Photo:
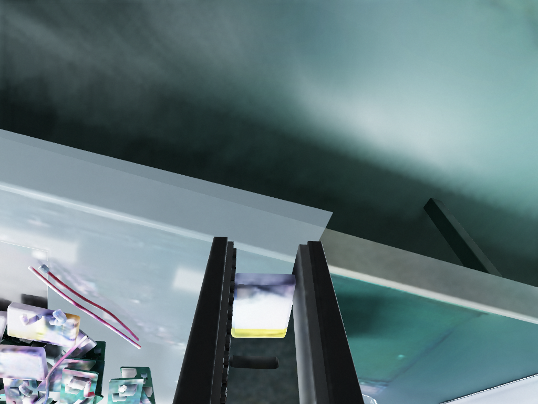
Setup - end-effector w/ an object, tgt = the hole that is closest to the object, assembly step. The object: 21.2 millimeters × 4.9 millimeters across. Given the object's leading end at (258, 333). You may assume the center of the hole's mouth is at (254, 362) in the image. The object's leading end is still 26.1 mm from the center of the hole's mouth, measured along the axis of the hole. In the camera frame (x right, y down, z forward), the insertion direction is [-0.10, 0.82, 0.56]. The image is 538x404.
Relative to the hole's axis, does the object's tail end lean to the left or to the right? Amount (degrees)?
0.5 degrees left
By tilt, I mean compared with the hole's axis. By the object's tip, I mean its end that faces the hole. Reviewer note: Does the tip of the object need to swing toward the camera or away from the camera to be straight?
The tip needs to swing 1.8° toward the camera.
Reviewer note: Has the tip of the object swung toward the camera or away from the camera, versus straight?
The tip has swung 1.8° away from the camera.
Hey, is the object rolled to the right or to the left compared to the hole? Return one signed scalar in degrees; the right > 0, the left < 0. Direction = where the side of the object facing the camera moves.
1.7
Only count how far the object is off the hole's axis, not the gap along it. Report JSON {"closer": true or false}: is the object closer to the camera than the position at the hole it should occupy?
{"closer": true}
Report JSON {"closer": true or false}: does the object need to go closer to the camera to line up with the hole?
{"closer": false}
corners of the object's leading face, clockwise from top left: (231, 328), (284, 328), (285, 339), (230, 339)
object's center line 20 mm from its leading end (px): (262, 301)
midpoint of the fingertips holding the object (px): (265, 265)
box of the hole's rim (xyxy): [229, 355, 279, 369]
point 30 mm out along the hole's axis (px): (260, 320)
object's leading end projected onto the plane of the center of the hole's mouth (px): (253, 369)
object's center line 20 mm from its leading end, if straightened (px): (263, 300)
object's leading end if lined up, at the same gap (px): (259, 326)
